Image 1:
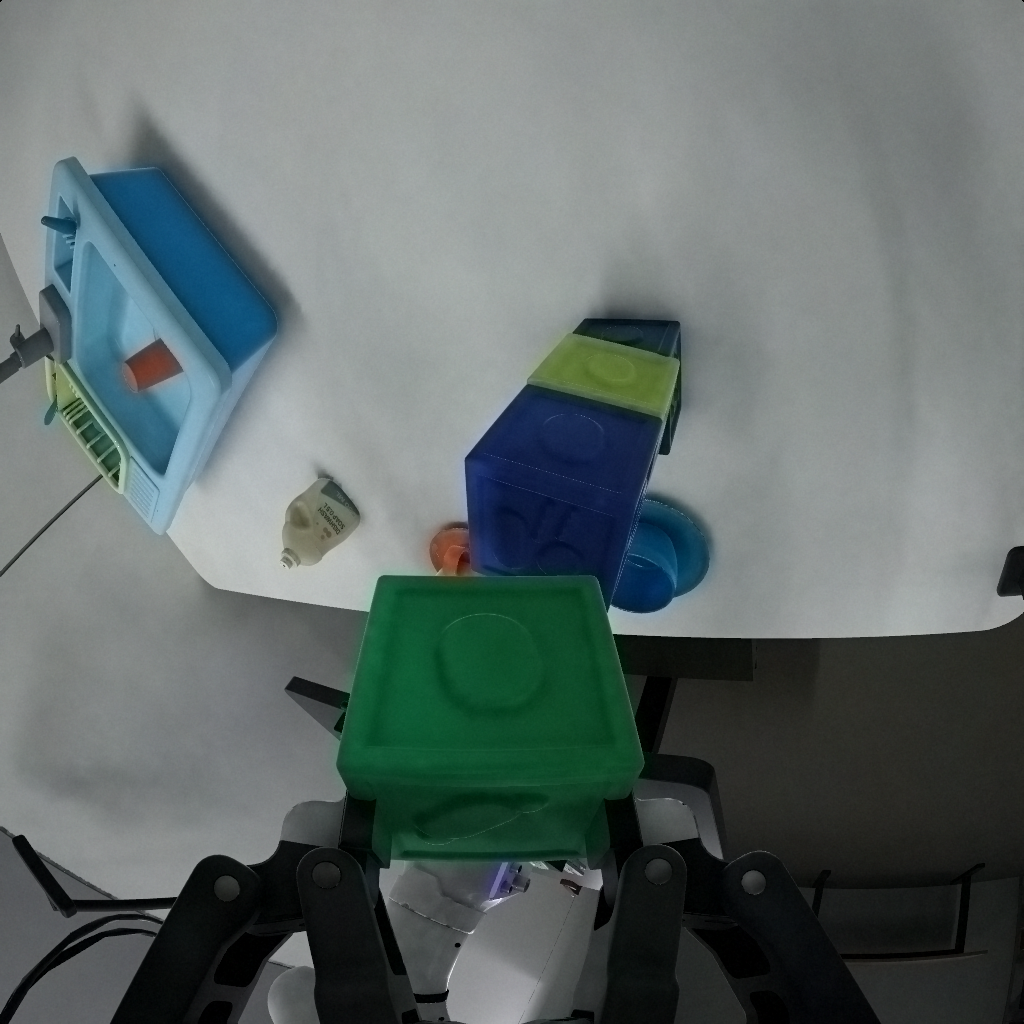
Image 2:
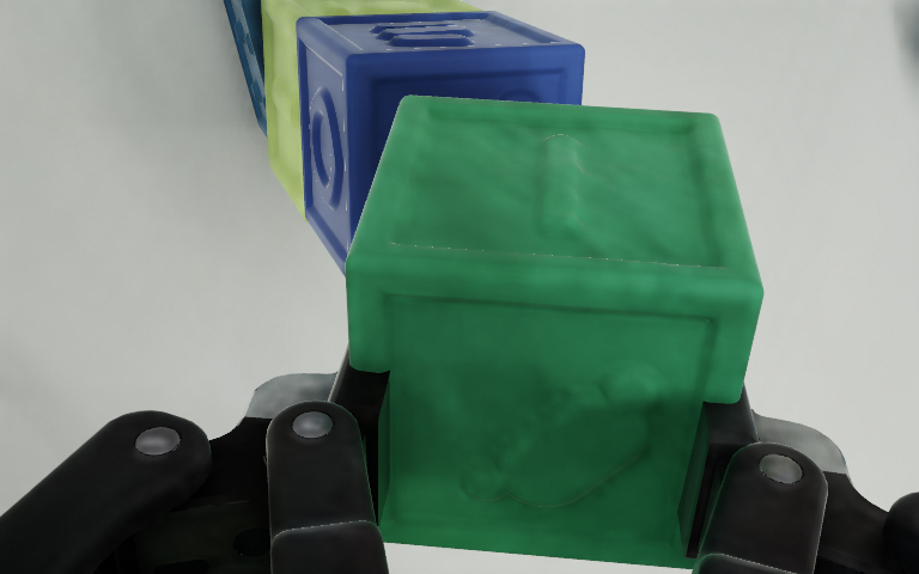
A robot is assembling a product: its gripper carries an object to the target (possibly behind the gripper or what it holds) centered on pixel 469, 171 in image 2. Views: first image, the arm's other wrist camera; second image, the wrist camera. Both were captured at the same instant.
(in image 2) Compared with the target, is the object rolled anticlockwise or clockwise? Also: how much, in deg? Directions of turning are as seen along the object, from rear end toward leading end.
Anticlockwise, 1 deg
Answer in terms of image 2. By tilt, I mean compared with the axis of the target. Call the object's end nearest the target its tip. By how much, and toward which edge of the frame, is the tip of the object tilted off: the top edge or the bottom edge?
10° toward the top edge
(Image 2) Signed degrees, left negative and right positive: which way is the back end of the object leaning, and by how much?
-25°
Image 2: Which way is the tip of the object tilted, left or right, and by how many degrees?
Right, 25 degrees
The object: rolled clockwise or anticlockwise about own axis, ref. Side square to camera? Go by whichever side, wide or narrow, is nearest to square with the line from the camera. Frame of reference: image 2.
Clockwise
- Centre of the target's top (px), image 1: [540, 546]
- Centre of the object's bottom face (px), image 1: [487, 646]
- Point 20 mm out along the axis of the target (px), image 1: [517, 591]
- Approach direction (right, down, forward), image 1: [0.39, -0.63, 0.68]
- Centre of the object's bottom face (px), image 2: [547, 235]
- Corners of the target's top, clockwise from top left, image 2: [347, 55], [589, 44], [573, 269], [352, 296]
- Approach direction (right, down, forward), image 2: [-0.34, -0.38, 0.86]
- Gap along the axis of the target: 41.2 mm
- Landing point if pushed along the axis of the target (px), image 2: [470, 171]
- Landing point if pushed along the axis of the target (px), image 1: [539, 546]
